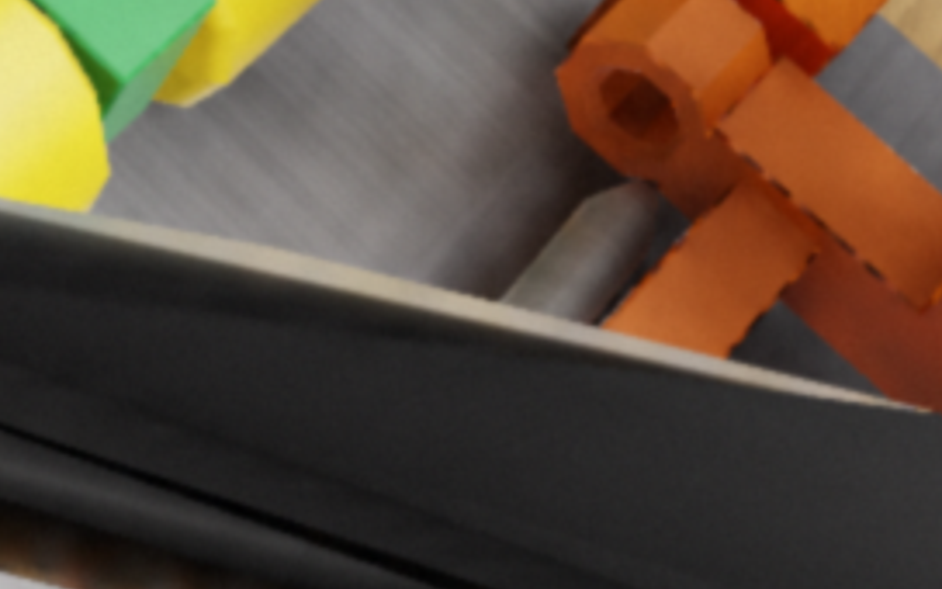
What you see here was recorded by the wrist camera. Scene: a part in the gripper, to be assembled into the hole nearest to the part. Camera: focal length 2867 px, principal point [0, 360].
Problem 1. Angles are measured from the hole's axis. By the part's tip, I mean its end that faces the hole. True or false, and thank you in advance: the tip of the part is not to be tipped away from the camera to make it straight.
True

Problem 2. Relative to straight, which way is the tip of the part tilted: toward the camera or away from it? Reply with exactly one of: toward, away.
away

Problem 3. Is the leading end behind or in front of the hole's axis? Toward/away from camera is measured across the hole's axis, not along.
Behind
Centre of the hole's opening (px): [632, 112]
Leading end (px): [642, 194]
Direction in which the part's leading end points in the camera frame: [0.56, -0.54, 0.63]
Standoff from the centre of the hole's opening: 3 mm
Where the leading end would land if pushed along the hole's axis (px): [665, 169]
